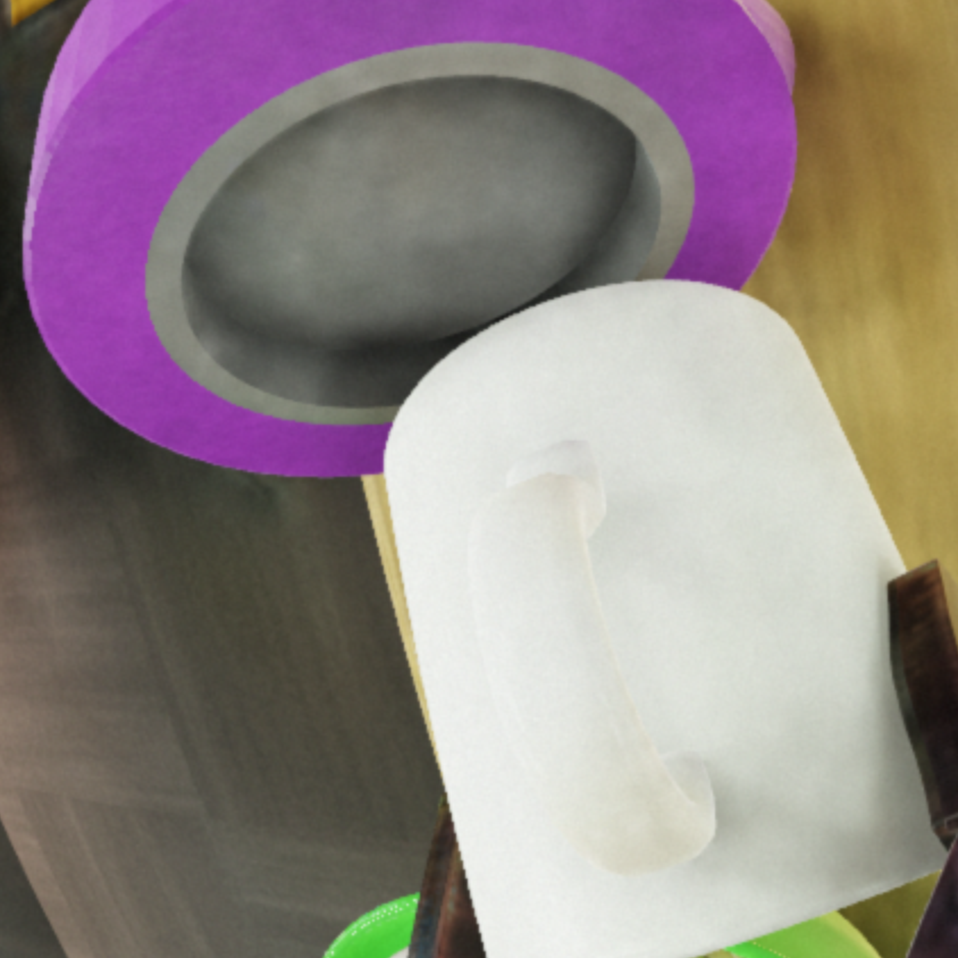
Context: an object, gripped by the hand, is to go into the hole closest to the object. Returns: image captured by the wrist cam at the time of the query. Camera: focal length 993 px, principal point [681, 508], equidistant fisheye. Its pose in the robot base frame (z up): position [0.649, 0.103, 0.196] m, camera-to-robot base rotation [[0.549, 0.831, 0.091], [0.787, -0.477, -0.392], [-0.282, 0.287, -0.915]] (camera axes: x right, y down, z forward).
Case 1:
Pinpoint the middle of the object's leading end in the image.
[589, 399]
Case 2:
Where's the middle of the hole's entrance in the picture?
[426, 267]
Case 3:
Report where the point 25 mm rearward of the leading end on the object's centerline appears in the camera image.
[634, 538]
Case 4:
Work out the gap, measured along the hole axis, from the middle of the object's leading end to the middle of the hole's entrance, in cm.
1.14
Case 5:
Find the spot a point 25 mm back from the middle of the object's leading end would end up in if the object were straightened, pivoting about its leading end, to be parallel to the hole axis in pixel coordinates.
[637, 537]
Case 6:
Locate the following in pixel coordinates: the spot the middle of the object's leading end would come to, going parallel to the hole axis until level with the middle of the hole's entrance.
[570, 343]
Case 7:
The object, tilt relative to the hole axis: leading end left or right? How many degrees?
1.0° right
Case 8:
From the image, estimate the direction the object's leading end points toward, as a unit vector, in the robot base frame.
[-0.85, 0.01, -0.53]
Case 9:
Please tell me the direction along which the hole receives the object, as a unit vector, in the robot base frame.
[-0.85, 0.00, -0.52]
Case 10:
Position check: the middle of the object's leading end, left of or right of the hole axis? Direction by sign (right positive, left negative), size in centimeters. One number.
1.75
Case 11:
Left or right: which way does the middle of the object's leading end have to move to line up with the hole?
left
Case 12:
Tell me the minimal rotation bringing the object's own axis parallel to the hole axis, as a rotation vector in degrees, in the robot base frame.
[0, 1, 1]
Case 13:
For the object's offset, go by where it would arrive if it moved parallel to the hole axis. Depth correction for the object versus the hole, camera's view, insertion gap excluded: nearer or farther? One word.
nearer
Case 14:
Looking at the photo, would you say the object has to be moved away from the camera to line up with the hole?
No
